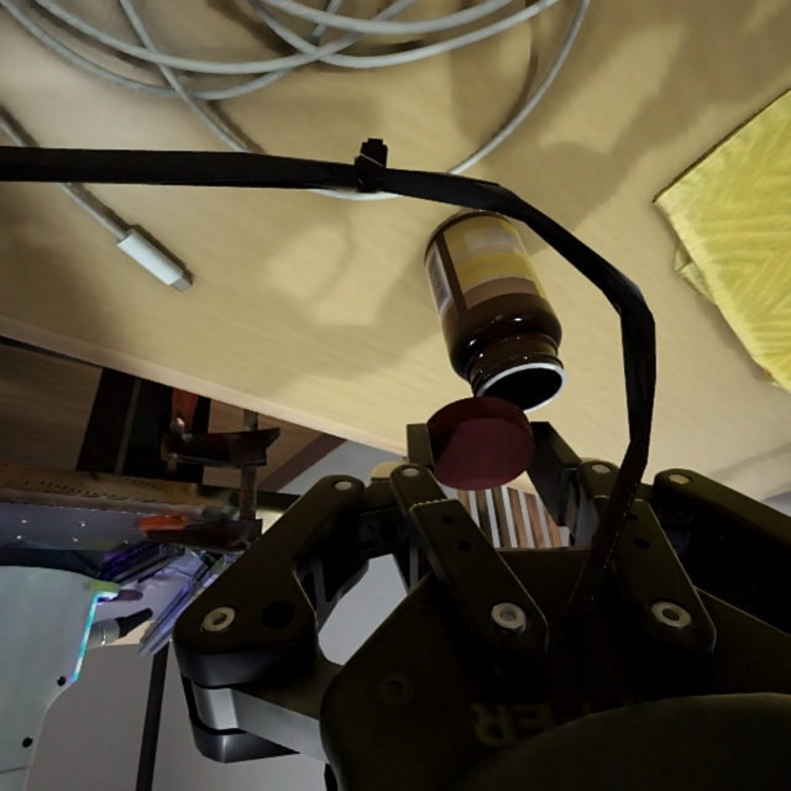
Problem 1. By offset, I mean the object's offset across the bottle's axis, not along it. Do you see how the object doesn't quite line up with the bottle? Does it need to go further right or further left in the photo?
It needs to go further right.
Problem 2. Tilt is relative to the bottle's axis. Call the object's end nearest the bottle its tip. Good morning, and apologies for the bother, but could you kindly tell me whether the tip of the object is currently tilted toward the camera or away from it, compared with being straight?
Away
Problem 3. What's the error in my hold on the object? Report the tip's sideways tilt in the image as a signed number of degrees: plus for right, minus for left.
2°
